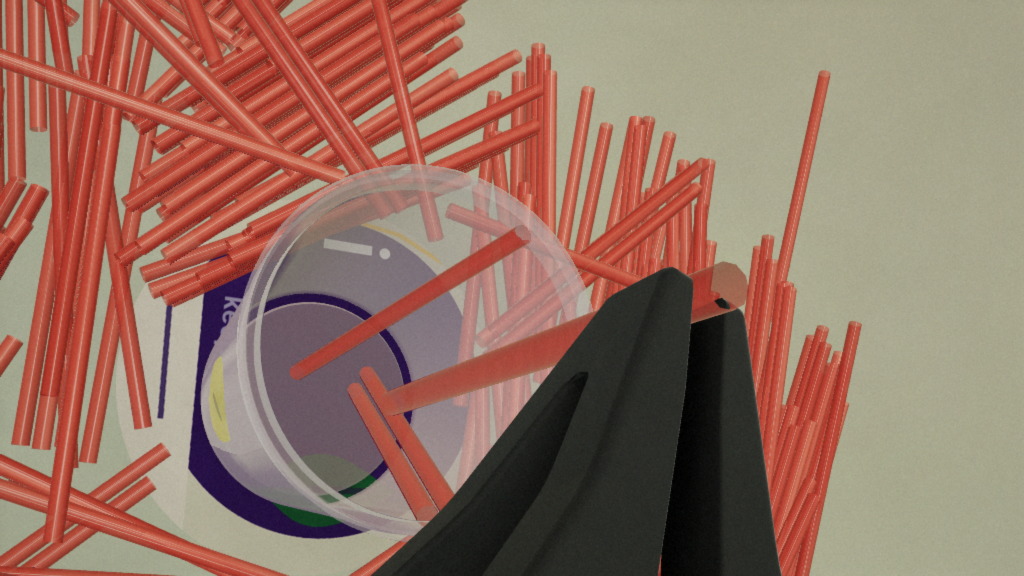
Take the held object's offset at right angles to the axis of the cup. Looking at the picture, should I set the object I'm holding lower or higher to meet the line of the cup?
higher
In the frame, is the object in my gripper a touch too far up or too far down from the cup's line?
down
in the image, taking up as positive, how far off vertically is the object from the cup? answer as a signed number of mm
-8.7 mm
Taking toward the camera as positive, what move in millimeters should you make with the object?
-22.7 mm
